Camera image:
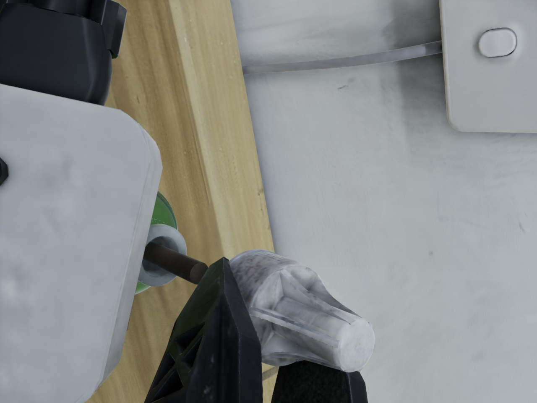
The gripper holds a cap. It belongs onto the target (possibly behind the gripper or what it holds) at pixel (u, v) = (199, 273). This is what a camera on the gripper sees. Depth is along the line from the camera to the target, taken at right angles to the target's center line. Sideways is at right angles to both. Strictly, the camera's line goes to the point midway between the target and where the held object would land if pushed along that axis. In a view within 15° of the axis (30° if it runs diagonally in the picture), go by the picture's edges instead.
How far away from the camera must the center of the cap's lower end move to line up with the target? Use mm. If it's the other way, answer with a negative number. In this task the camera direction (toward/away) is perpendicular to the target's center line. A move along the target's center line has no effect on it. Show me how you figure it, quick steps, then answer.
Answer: Leading end at [252, 298], target at [199, 273]
Gap along the axis ≈ 20.4 mm
Pushed straight on, it lands at [209, 278]
Its miss has a component of 11.3 px farther from the camera
Scale that way ≈ 2.54 px/mm
Offset = 11.3 / 2.54 = 4.4 mm
Final answer: -4.4
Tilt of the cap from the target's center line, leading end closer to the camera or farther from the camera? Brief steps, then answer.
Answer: If it were straight, the cap would be seen about 45° from end-on
It's seen about 38° from end-on
Its rear end leans 45 - 38 = 7° closer to the camera, so its leading end points farther from the camera
Final answer: farther
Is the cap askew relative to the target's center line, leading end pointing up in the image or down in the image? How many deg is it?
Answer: 0°
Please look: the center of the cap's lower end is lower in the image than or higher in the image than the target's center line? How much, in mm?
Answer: 0.0 mm
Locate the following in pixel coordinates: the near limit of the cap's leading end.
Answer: [214, 280]
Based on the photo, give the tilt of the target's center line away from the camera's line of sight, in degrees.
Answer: 38°
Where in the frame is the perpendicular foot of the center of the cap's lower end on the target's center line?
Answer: [241, 293]
